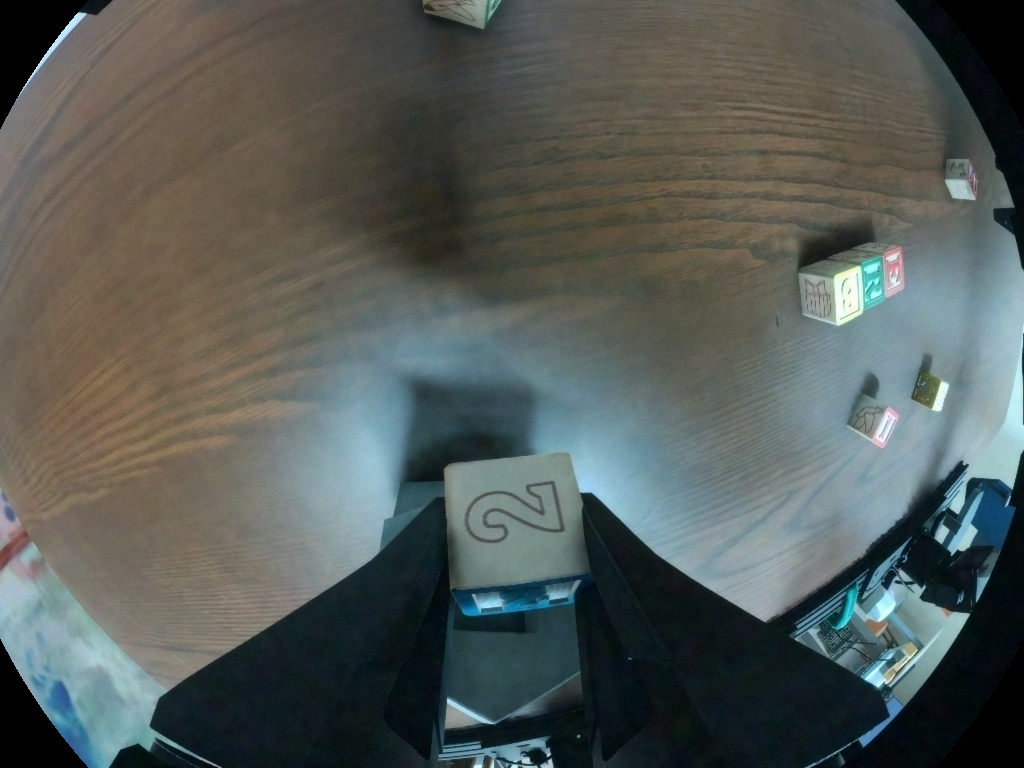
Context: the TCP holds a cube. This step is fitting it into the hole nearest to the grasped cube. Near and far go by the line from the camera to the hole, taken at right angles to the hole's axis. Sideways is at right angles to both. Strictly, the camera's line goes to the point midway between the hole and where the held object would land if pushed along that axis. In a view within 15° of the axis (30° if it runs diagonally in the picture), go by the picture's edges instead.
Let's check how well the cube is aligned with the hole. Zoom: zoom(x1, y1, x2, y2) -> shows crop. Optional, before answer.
zoom(380, 510, 580, 710)
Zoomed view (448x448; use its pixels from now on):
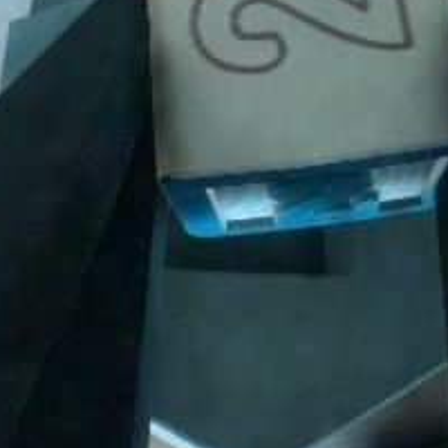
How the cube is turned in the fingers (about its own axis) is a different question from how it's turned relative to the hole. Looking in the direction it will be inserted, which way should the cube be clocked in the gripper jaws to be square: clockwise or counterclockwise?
Clockwise
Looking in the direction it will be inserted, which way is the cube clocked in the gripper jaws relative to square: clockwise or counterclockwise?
Counterclockwise
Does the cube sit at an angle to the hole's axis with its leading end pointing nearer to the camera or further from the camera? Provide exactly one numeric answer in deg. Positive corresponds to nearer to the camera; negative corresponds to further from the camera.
-10
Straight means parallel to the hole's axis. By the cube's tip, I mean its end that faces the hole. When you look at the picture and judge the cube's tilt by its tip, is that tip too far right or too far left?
The tip is too far right.
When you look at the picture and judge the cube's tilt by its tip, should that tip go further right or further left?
The tip should go further left.
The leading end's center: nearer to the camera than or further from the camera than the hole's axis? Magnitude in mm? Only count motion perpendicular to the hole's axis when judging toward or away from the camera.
Nearer, 2.5 mm
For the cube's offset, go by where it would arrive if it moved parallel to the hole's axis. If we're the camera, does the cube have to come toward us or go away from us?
away from us
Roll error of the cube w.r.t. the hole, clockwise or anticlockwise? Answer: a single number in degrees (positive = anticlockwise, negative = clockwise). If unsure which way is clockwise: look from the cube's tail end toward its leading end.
+6
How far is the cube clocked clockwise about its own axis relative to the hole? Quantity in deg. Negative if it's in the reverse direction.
-6
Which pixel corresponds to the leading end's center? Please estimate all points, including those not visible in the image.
(302, 110)
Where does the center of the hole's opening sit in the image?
(254, 180)
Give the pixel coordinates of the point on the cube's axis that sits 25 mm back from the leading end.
(305, 32)
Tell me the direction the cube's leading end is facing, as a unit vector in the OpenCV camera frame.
[0.00, 0.69, 0.72]
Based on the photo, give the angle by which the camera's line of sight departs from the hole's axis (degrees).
21°
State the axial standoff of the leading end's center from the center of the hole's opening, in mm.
36.4 mm
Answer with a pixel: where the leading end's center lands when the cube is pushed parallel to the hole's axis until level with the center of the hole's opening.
(249, 194)
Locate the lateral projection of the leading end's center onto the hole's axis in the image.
(308, 93)
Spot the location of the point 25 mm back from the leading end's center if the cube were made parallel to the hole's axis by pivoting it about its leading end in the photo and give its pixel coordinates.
(359, 16)
